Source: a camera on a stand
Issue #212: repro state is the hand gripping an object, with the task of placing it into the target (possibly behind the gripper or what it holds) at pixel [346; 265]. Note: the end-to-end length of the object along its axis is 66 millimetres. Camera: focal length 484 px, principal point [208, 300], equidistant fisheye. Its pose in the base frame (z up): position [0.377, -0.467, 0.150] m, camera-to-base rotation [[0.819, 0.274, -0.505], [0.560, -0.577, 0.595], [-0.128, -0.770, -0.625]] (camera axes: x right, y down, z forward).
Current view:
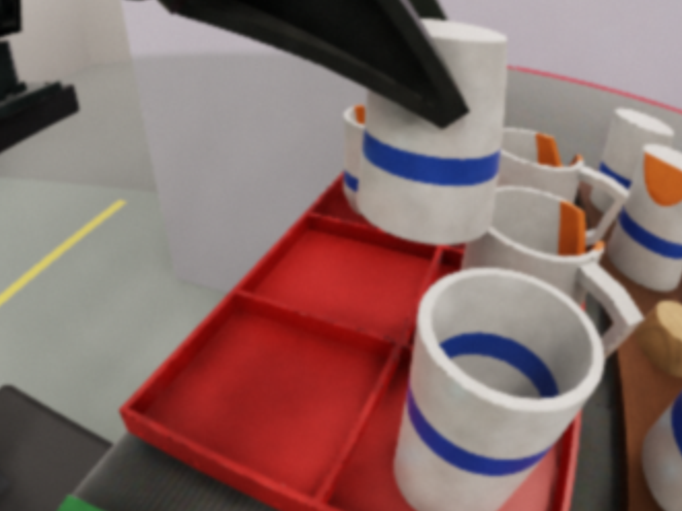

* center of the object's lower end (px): [424, 206]
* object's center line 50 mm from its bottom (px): [437, 74]
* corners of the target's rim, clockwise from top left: [307, 214], [438, 246], [397, 339], [238, 289]
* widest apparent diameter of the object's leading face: 136 px
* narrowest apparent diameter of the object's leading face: 65 px
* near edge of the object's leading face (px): [427, 244]
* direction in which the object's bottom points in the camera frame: [0.12, 0.77, 0.63]
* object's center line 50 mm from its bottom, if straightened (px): [435, 74]
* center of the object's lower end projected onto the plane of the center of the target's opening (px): [409, 309]
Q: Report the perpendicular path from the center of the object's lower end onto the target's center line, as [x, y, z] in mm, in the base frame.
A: [-36.9, 17.8, 0.0]
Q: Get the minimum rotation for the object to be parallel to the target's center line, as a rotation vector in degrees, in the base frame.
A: [0, -1, 0]
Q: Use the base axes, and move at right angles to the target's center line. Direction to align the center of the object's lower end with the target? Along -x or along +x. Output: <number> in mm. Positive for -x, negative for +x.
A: 36.9
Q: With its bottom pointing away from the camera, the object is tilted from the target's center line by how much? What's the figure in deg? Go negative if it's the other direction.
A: 0
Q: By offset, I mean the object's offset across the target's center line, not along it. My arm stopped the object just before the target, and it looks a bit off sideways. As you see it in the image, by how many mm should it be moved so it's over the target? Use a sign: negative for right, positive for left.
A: +31.1 mm
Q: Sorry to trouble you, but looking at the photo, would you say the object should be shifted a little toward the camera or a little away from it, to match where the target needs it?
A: away
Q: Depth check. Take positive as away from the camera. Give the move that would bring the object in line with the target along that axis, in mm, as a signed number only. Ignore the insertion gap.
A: +26.6
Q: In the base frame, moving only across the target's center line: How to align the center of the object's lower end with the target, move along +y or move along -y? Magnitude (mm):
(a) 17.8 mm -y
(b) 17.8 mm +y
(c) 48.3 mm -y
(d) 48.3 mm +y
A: b
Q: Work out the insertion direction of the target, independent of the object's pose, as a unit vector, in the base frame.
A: [0.00, 0.00, -1.00]
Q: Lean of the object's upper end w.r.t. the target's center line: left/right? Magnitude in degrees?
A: right, 1 deg
